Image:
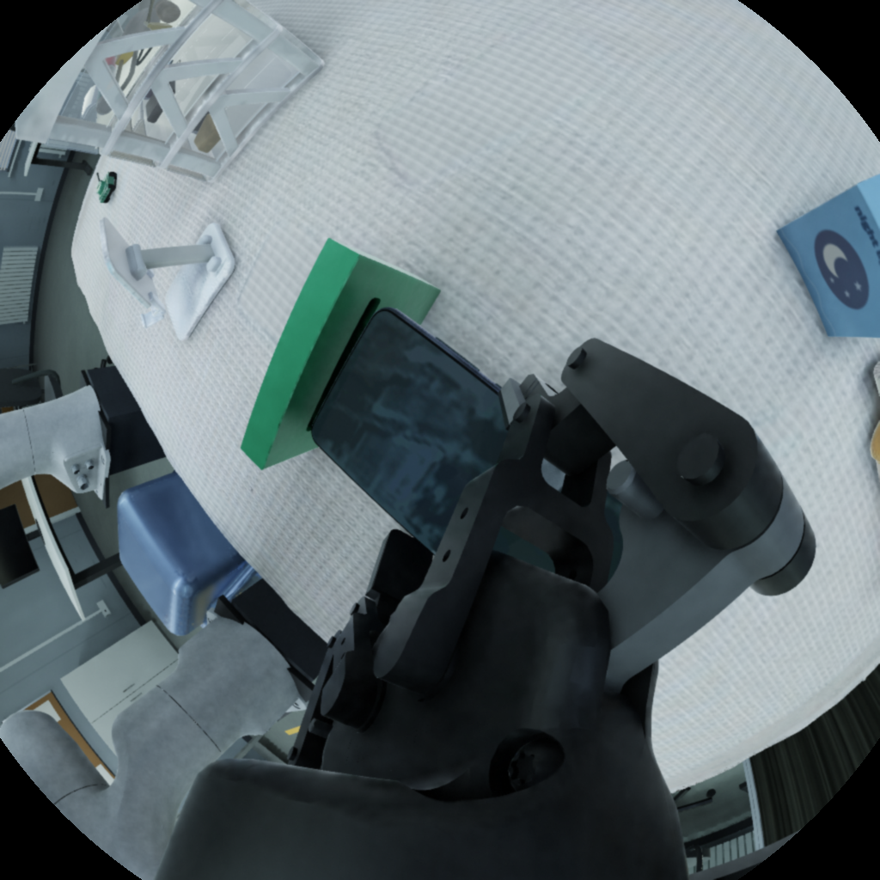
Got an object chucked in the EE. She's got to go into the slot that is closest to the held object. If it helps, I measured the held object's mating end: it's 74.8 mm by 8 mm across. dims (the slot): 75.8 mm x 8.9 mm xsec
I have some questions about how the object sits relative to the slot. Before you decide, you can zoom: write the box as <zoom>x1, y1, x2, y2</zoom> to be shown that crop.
<zoom>240, 220, 520, 500</zoom>
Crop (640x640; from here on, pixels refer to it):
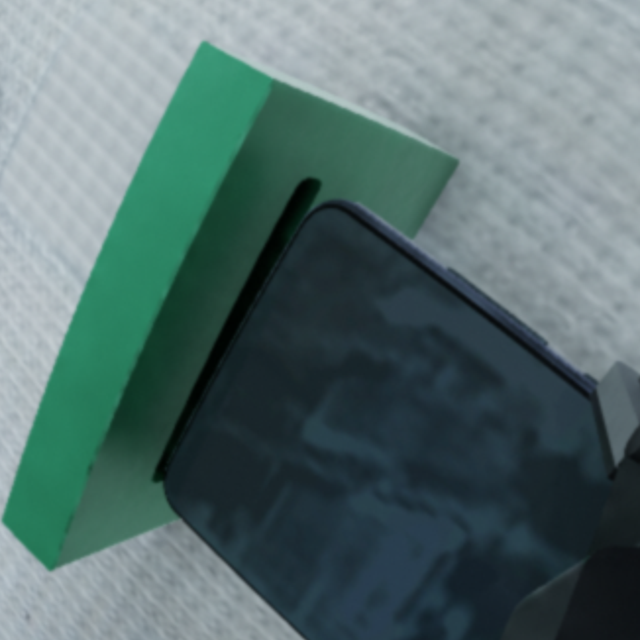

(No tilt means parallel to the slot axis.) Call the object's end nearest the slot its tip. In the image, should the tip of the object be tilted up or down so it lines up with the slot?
down

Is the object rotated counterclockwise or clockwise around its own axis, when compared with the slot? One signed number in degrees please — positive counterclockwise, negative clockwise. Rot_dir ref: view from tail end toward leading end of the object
-0.3

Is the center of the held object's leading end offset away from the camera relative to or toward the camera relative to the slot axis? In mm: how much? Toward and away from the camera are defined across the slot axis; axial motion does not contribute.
7.0 mm toward

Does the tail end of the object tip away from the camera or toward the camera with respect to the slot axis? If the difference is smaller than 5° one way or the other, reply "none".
none

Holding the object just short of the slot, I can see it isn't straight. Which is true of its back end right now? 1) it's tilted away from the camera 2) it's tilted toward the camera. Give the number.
2

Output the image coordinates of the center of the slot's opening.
(228, 339)

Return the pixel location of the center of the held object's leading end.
(234, 345)

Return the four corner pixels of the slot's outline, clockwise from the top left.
(302, 175), (324, 181), (172, 477), (148, 485)

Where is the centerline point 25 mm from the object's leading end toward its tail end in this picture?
(322, 423)

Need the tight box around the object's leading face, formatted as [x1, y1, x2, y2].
[160, 198, 323, 473]

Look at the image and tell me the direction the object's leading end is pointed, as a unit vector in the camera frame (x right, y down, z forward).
[-0.75, -0.64, 0.18]

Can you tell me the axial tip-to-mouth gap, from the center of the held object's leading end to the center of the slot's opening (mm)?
5.6

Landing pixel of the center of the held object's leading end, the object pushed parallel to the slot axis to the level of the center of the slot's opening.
(215, 330)
